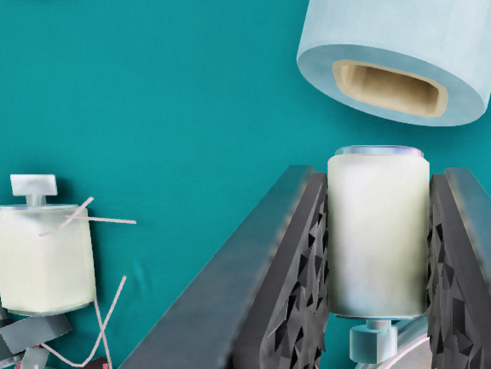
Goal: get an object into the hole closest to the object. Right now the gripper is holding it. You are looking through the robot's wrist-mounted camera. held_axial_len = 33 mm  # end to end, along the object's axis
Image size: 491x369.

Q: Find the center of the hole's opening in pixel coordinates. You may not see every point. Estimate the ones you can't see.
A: (391, 91)
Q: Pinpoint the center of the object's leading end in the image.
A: (379, 151)
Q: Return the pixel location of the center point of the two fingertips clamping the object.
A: (378, 238)
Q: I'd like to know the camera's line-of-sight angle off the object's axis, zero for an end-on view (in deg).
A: 81.2°
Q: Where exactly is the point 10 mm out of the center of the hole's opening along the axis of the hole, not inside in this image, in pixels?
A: (377, 149)
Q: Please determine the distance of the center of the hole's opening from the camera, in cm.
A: 9.9 cm
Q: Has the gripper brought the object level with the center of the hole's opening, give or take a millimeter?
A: No
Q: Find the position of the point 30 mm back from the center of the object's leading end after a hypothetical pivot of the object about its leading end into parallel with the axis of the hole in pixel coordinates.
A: (336, 338)
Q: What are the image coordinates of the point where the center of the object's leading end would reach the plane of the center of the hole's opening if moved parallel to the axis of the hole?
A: (397, 75)
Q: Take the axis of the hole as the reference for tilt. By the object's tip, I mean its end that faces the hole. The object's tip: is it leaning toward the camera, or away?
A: toward
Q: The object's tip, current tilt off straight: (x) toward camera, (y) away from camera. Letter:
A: x
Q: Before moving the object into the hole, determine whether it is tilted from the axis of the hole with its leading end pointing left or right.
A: Left
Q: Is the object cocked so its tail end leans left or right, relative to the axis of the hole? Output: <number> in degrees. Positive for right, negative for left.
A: 13.0
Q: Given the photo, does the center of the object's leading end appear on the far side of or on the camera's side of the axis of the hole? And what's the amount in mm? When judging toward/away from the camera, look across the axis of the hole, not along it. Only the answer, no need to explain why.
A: Camera's side, 7.6 mm
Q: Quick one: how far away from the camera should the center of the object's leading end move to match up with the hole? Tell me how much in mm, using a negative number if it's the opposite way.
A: 7.6
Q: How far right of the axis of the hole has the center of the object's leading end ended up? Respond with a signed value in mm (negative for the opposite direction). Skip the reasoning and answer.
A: 0.3
